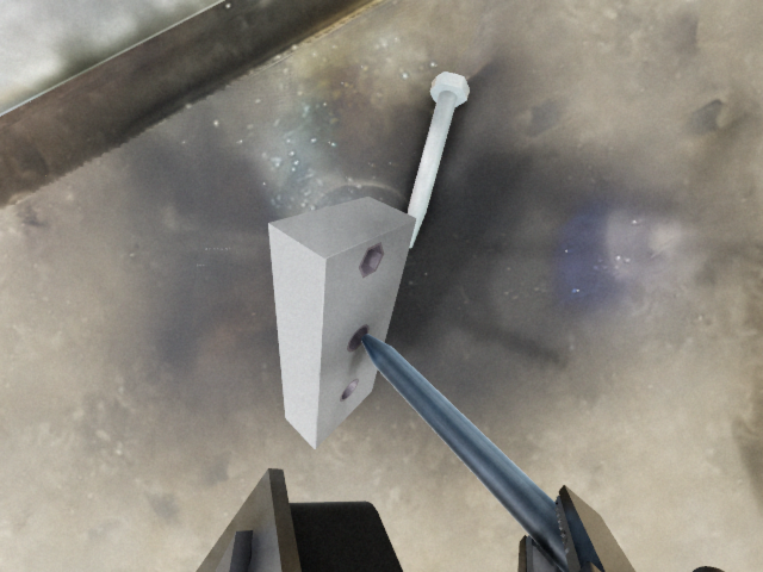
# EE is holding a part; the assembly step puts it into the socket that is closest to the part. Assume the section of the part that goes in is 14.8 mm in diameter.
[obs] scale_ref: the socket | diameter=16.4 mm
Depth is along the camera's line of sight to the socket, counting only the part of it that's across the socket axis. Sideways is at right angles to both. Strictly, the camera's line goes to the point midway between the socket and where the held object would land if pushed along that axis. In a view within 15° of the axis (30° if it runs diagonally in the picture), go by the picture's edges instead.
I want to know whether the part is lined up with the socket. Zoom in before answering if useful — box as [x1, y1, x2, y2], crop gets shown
[320, 300, 440, 420]
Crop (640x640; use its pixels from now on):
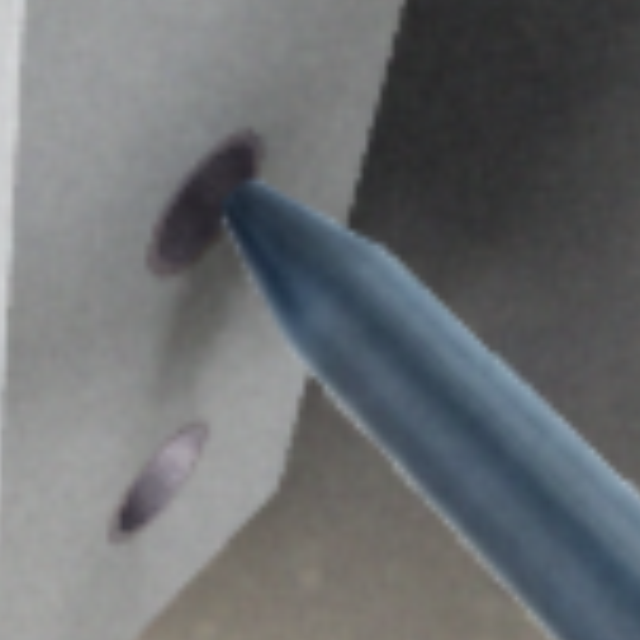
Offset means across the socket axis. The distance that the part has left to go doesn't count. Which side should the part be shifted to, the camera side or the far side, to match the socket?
The camera side, 5 mm.
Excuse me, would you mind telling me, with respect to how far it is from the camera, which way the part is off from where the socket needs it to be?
Too far from the camera
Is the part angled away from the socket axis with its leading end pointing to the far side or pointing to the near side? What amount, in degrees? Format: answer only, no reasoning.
15° to the far side
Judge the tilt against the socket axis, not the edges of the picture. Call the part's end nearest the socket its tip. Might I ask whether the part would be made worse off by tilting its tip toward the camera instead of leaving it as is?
No
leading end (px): (238, 197)
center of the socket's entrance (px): (207, 204)
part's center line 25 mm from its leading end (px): (371, 334)
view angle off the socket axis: 68°
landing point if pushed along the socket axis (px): (233, 193)
